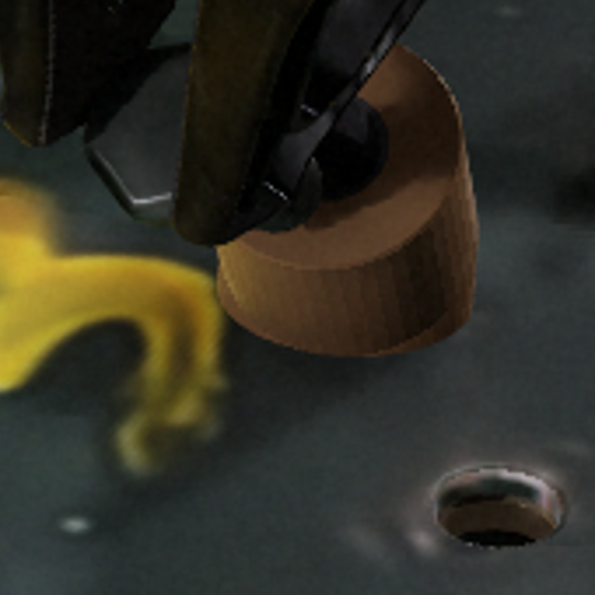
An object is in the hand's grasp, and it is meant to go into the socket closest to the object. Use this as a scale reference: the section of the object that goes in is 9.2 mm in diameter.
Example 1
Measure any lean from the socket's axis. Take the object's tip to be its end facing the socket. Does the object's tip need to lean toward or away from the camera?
It needs to lean toward the camera.
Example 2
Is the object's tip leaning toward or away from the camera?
It's leaning away from the camera.
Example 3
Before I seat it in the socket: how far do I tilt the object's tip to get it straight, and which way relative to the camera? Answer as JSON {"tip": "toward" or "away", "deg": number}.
{"tip": "toward", "deg": 14}
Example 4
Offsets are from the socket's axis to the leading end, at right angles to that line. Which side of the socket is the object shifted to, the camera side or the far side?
The camera side, 6 mm.
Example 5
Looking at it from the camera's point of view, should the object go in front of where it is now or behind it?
behind
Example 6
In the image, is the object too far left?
Yes
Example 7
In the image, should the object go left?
No
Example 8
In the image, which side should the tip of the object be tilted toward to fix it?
Left
